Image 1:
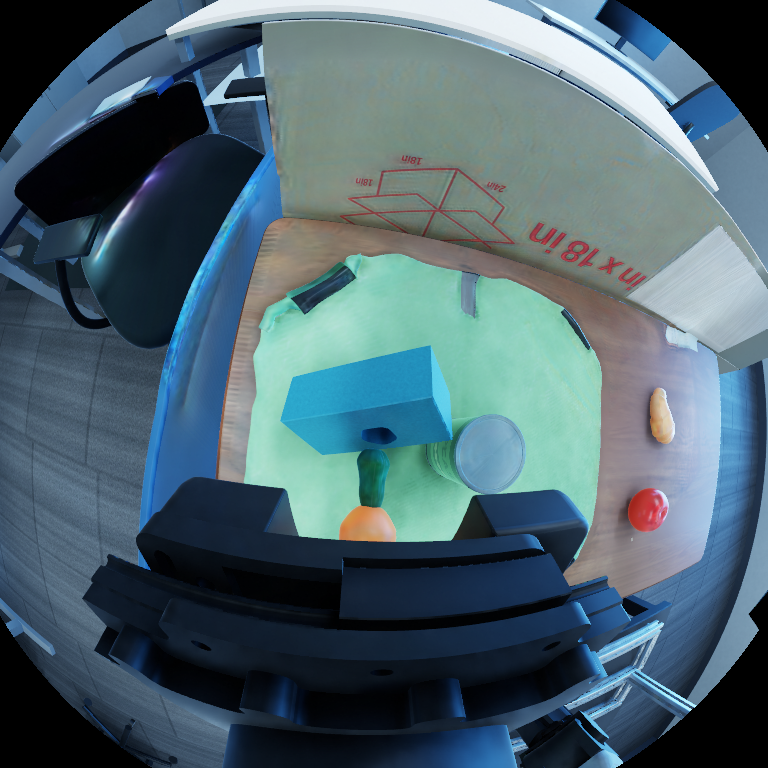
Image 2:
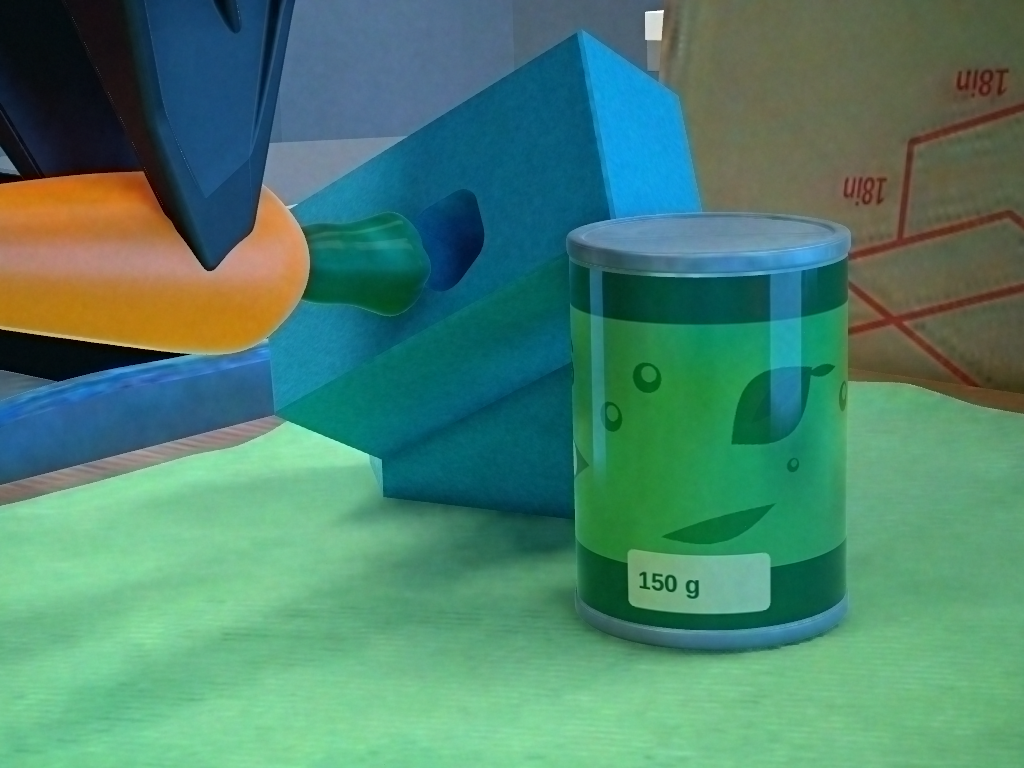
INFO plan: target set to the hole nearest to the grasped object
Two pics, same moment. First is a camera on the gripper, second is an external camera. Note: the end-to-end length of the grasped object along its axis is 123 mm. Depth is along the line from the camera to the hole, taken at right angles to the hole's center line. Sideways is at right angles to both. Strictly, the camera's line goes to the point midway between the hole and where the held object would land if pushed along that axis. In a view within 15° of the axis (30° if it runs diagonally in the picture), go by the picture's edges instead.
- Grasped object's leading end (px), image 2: (411, 265)
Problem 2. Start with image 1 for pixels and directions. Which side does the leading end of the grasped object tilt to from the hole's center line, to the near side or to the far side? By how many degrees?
Near side, 18 degrees
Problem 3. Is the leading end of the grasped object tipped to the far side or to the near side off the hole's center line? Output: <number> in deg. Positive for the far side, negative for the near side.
-18
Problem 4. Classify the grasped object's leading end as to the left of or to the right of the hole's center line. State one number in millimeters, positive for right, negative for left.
-2.0
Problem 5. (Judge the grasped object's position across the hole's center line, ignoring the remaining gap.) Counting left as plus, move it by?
-2.0 mm
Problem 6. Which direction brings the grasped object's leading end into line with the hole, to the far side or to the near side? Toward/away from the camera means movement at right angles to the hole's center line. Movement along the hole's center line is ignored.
Near side
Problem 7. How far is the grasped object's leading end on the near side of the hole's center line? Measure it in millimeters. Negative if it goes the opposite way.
-6.4
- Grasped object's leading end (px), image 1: (373, 449)
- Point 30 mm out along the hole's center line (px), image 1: (374, 491)
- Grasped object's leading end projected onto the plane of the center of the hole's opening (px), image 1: (374, 441)
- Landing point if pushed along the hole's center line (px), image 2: (429, 274)
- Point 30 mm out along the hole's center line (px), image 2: (327, 177)
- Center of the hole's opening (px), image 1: (378, 436)
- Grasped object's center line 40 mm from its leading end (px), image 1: (368, 525)
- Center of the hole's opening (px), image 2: (445, 240)
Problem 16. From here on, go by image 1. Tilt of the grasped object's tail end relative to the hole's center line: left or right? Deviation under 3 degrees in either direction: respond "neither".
neither
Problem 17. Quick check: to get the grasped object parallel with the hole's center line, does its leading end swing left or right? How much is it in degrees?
Right, 1 degree
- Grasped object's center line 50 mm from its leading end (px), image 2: (192, 256)
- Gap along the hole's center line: 4.7 mm
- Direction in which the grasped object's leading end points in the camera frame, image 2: [0.65, -0.01, 0.76]
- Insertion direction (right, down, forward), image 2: [0.63, 0.30, 0.71]
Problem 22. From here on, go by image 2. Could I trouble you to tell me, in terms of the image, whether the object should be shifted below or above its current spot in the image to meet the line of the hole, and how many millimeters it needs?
Above, 6.7 mm
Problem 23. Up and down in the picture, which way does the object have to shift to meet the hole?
Up
